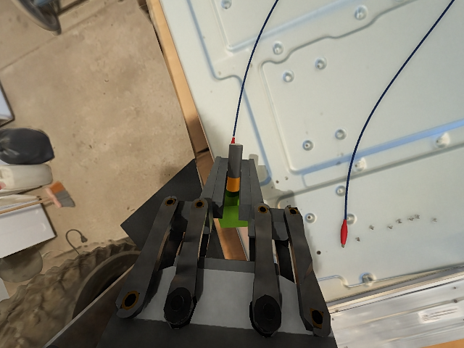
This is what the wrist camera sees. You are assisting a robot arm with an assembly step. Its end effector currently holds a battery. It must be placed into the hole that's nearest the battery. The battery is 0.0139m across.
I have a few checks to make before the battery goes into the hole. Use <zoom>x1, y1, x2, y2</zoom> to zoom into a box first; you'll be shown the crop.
<zoom>170, 130, 270, 230</zoom>
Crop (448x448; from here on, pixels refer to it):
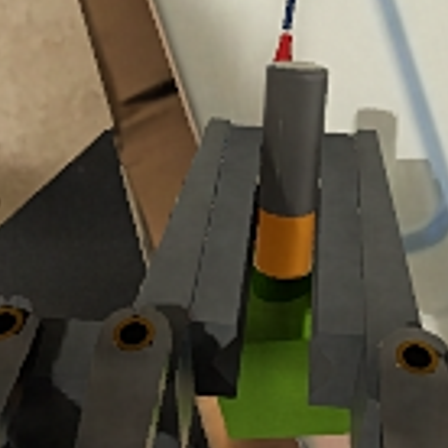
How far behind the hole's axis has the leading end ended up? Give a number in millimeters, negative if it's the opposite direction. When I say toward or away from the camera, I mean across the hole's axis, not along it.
0
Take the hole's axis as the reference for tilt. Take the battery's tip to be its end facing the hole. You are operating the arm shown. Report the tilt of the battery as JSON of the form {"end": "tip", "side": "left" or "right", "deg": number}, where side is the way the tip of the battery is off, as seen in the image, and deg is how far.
{"end": "tip", "side": "left", "deg": 14}
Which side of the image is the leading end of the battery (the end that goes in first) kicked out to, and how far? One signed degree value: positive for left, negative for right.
14°
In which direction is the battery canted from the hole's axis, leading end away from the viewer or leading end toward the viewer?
Toward
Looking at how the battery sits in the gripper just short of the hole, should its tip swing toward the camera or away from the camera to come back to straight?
Its tip should swing 13° away from the camera.
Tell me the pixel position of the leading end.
(282, 271)
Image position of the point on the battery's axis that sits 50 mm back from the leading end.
(297, 66)
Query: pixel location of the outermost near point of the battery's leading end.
(286, 283)
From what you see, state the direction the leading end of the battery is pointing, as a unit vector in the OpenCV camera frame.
[-0.06, 0.93, 0.36]
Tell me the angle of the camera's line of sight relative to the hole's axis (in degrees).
48 deg
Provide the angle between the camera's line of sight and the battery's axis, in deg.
63 deg
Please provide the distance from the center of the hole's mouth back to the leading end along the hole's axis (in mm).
3 mm
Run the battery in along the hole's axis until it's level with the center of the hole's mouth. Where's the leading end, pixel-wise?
(284, 279)
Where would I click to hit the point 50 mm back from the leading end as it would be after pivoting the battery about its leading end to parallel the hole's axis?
(245, 87)
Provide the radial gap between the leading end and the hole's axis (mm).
1 mm
